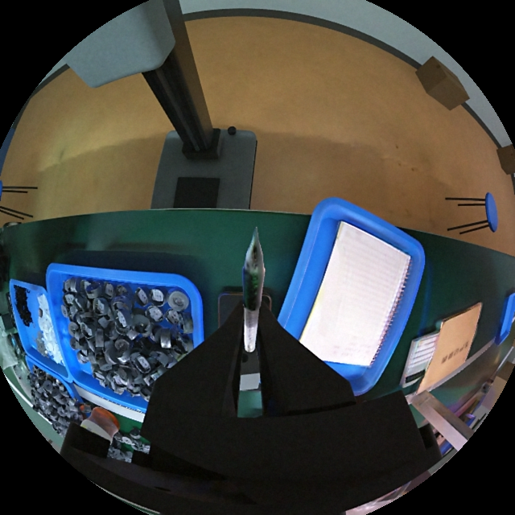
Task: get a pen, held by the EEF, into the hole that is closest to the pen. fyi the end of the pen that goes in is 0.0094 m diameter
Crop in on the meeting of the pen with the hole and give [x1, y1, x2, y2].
[200, 290, 300, 390]
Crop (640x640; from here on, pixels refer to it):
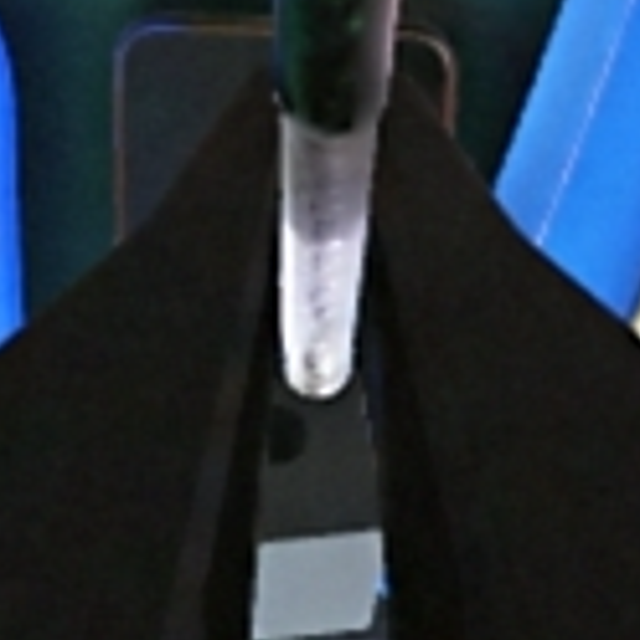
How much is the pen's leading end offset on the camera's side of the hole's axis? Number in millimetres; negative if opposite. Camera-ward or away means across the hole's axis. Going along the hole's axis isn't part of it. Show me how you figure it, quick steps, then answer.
Leading end at (316, 369), hole at (275, 434)
Gap along the axis ≈ 31.2 mm
Pushed straight in, it lands at (311, 456)
Its miss has a component of 20.5 px toward the camera
Scale that way ≈ 5.32 px/mm
Offset = 20.5 / 5.32 = 3.9 mm
So: 3.9
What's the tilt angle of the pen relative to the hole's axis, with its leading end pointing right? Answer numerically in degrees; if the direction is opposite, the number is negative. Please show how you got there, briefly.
Leading end at (316, 369)
50 mm back along its center line: (324, 235)
If it were straight, that would be at (328, 158)
The difference has a component of 2.5 px left
At about 9.26 px/mm, that's 2.5 / 9.26 = 0.3 mm
Its back end leans asin(0.3 / 50) = 0° that way
So: 0
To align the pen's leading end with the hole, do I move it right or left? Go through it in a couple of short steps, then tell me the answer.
Leading end at (316, 369), hole at (275, 434)
Gap along the axis ≈ 31.2 mm
Pushed straight in, it lands at (311, 456)
Its miss has a component of 36.4 px right
Scale that way ≈ 6.2 px/mm
Offset = 36.4 / 6.2 = 5.9 mm
So: Left
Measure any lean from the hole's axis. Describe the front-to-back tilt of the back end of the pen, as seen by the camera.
Leaning toward the camera
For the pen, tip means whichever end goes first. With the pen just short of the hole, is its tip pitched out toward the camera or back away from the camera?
Back away from the camera
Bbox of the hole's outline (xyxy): [241, 406, 310, 464]
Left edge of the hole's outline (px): (241, 433)
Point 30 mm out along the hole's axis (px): (275, 349)
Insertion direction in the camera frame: [-0.06, 0.82, 0.57]
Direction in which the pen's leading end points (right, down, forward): [-0.05, 0.69, 0.72]
